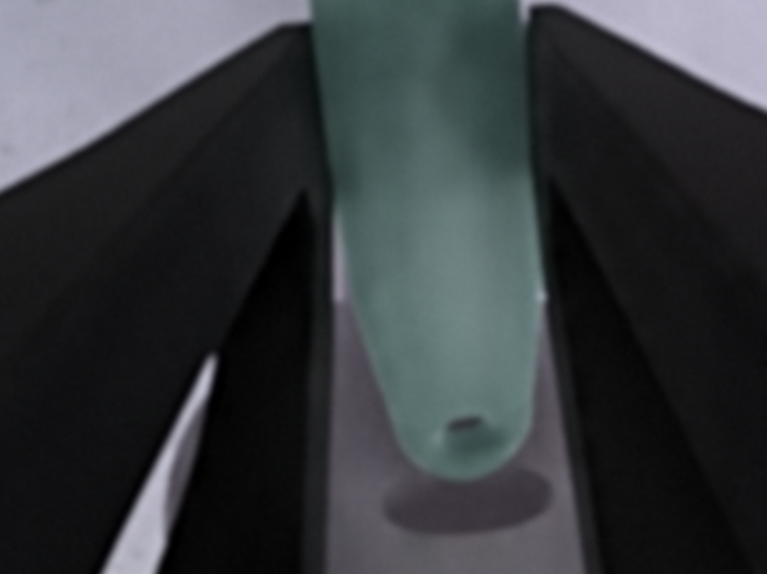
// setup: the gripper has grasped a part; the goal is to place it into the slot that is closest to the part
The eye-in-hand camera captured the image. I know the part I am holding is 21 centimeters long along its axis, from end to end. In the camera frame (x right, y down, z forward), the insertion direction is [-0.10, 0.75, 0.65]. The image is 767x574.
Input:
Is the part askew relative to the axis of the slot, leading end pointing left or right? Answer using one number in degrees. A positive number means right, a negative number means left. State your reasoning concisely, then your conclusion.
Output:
Leading end at [469, 472]
50 mm back along its center line: [422, 60]
If it were straight, that would be at [543, 111]
The difference has a component of 134.0 px left
At about 12.53 px/mm, that's 134.0 / 12.53 = 10.7 mm
Its back end leans asin(10.7 / 50) = 12° that way, so its leading end points right
So: 12
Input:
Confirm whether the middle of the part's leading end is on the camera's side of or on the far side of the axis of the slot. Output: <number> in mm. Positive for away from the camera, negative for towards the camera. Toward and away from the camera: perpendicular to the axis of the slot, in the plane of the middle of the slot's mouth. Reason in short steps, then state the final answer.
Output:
Leading end at [469, 472], slot at [468, 499]
Gap along the axis ≈ 2.3 mm
Pushed straight in, it lands at [467, 483]
Its miss has a component of 15.3 px away from the camera
Scale that way ≈ 7.31 px/mm
Offset = 15.3 / 7.31 = 2.1 mm
So: 2.1
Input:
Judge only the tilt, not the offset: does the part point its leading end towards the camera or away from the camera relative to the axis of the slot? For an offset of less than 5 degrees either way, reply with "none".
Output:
Towards
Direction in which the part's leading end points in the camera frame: [0.09, 0.85, 0.52]
